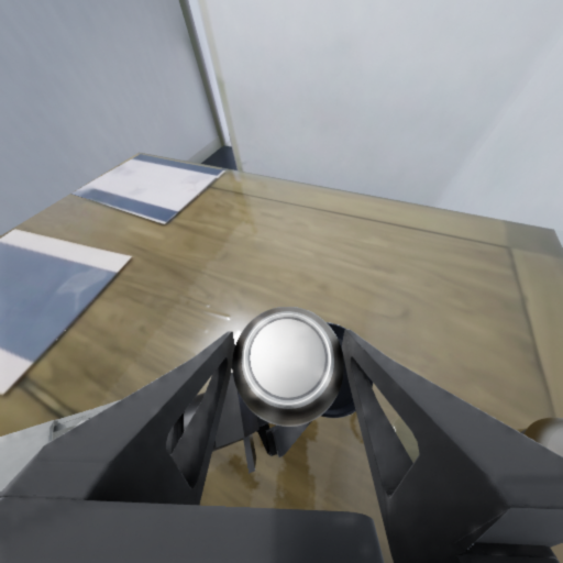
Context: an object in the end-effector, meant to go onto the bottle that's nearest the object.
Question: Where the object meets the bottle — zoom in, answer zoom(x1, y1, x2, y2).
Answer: zoom(150, 200, 470, 520)
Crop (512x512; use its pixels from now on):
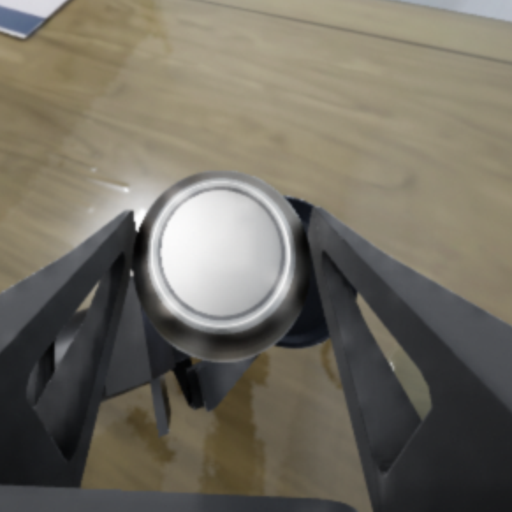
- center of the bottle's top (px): (284,262)
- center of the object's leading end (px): (221,254)
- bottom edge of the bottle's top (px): (295,349)
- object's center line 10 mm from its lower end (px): (220,247)
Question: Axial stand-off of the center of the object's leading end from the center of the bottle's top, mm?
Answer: Hard to tell when looking along the axis: roughly 7 to 22 mm. A side view would settle it.
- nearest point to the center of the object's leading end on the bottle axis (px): (291,253)
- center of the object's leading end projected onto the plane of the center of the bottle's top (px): (222,262)
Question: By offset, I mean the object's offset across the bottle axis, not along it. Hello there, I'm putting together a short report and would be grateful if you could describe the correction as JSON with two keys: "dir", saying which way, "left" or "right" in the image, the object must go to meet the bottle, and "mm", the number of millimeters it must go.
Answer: {"dir": "right", "mm": 26}
